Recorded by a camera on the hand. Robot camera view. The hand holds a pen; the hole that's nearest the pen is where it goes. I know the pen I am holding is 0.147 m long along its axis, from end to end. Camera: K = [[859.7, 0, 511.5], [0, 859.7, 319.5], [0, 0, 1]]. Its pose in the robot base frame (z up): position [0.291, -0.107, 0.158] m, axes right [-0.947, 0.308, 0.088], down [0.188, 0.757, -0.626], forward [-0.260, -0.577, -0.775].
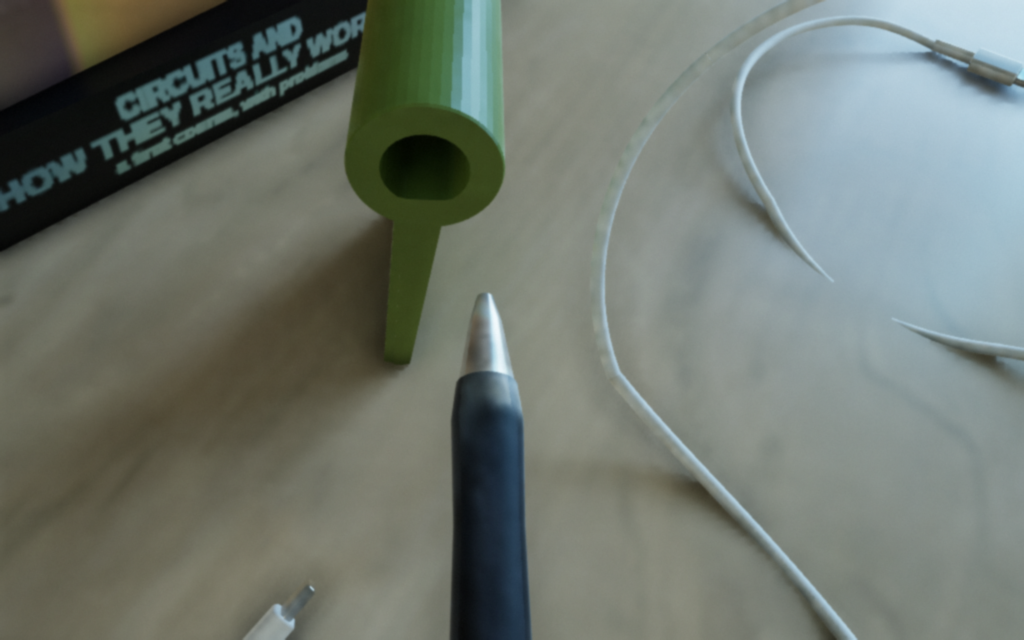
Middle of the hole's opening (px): (425, 171)
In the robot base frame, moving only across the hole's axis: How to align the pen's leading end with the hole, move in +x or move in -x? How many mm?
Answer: +x, 10.2 mm
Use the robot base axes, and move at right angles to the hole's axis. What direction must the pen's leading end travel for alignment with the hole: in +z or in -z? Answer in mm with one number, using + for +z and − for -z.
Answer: 5.0
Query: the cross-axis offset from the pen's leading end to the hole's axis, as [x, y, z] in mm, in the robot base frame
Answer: [10.2, -3.1, 5.0]
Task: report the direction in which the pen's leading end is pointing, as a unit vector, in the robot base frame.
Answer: [-0.28, -0.95, 0.12]
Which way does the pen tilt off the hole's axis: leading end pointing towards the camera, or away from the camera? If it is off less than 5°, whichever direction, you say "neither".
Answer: Towards
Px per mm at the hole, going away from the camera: 4.4
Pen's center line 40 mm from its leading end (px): (484, 541)
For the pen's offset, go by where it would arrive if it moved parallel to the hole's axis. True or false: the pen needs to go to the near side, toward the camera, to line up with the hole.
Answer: True
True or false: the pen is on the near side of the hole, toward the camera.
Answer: False
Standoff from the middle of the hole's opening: 23.7 mm
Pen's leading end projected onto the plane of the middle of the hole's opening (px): (484, 195)
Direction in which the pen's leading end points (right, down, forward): [-0.01, -0.85, 0.53]
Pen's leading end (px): (485, 297)
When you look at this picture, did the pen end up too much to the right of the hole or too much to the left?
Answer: right
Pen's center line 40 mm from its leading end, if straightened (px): (486, 528)
